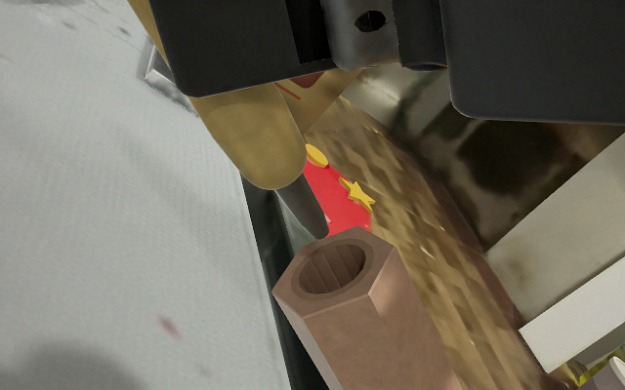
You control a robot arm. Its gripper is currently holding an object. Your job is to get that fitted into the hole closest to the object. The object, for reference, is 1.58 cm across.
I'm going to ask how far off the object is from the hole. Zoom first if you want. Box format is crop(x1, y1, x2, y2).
crop(130, 0, 450, 320)
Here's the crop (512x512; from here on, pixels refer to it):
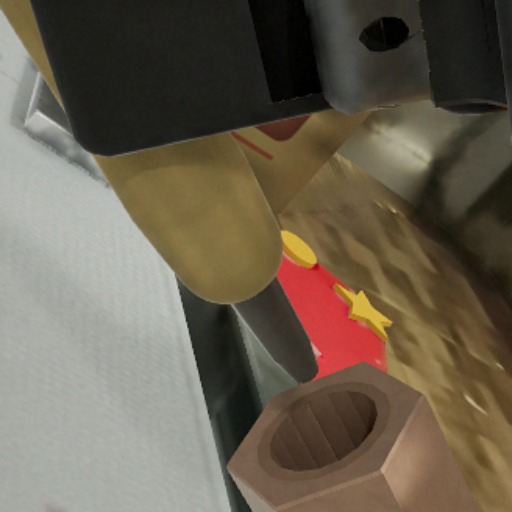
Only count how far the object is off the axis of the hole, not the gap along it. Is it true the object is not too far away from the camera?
Yes
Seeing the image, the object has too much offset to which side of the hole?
The right
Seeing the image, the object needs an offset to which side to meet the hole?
The left
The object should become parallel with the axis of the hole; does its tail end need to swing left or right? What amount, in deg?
4° right
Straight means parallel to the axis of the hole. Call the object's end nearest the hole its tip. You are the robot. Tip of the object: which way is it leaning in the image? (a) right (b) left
a
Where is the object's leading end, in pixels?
(307, 375)
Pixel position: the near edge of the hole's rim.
(338, 460)
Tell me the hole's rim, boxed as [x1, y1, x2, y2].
[269, 391, 377, 470]
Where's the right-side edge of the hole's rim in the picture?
(374, 402)
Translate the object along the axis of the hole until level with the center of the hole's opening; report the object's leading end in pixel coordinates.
(340, 437)
